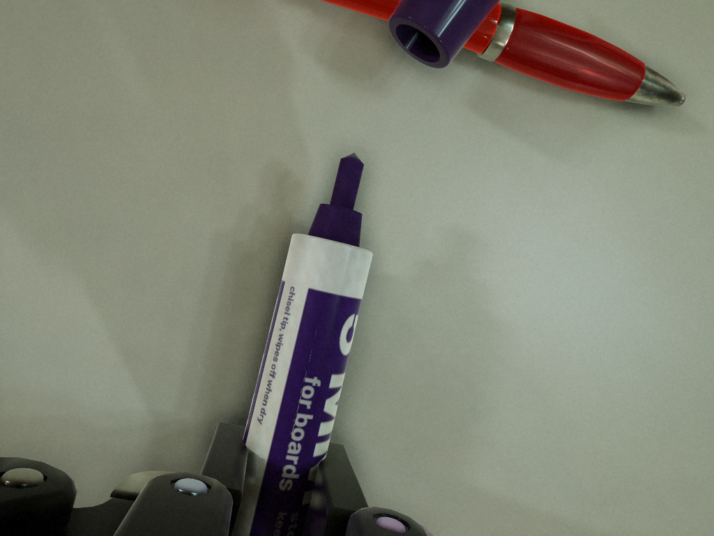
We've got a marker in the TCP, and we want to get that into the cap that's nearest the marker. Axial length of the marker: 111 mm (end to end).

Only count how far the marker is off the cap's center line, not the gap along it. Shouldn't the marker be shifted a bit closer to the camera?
No
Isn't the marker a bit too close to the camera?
Yes
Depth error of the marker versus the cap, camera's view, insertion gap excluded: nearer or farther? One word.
nearer
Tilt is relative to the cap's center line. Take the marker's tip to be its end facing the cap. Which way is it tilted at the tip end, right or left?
left
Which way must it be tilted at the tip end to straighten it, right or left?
right
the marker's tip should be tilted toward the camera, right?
yes
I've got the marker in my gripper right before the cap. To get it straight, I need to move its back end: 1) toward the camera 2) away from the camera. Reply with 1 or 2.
2
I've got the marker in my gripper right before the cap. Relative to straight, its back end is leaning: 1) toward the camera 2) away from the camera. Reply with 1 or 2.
1
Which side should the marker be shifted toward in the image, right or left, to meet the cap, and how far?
Left, 2.0 mm
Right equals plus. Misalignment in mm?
2.0 mm
